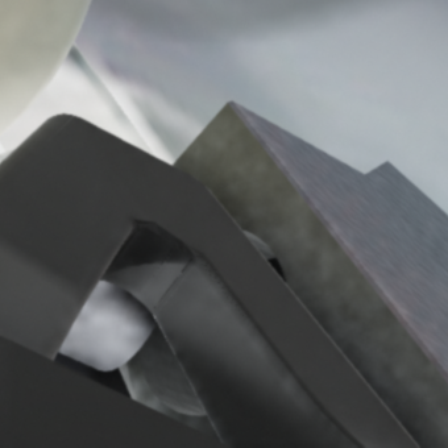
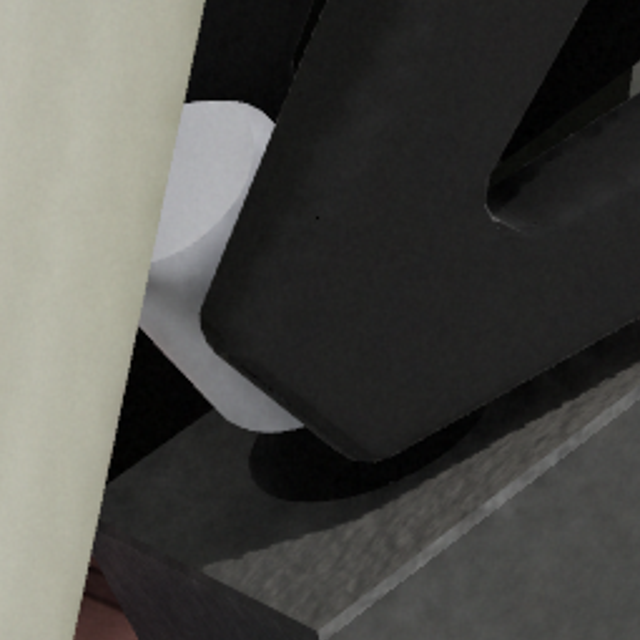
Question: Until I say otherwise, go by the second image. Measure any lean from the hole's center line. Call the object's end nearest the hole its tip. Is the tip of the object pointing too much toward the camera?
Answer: No

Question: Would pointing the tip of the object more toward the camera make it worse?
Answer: No

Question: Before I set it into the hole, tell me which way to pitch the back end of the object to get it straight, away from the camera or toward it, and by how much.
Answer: Away from the camera by 16°

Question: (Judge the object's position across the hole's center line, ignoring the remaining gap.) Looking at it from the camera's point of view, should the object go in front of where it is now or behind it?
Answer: behind

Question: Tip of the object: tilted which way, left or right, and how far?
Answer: 13° to the right

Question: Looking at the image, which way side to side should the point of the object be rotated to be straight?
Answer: Left

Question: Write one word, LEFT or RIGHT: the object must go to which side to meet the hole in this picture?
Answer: RIGHT

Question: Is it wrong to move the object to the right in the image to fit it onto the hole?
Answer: No
